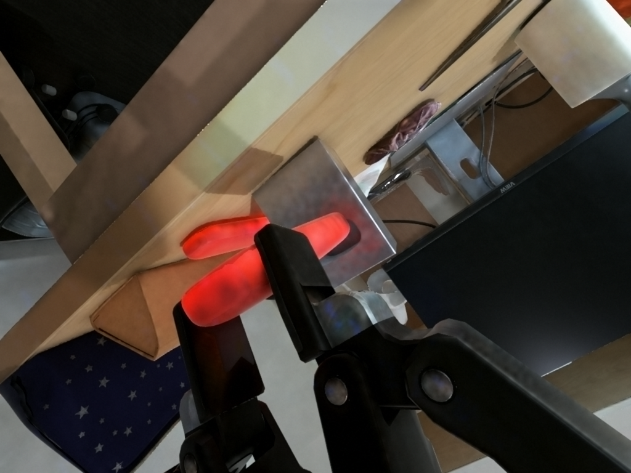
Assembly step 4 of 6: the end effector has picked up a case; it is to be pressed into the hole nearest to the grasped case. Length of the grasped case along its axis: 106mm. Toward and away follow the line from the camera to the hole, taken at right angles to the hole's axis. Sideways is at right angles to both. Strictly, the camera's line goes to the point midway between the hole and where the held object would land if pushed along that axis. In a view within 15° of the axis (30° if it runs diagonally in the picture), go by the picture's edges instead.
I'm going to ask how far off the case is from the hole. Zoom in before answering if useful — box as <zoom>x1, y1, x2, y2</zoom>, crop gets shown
<zoom>120, 100, 380, 360</zoom>
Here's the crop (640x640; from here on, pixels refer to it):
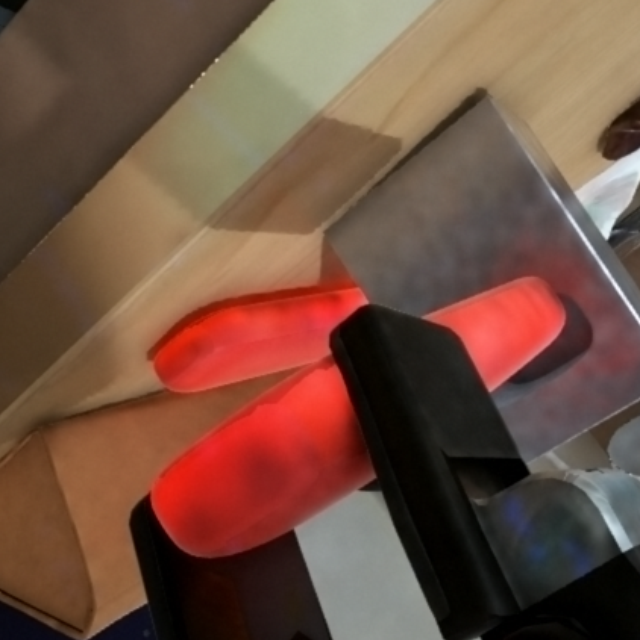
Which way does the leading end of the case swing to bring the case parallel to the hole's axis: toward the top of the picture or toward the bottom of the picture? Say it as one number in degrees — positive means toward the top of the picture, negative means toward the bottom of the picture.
-1.2
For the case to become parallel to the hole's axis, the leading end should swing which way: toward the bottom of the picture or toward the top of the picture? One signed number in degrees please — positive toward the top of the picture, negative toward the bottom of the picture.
-1.2
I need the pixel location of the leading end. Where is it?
(490, 338)
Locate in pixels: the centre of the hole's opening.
(520, 353)
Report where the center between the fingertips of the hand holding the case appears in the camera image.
(288, 411)
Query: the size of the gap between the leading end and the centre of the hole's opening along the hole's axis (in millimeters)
28.6
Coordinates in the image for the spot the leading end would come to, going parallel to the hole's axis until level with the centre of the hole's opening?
(517, 325)
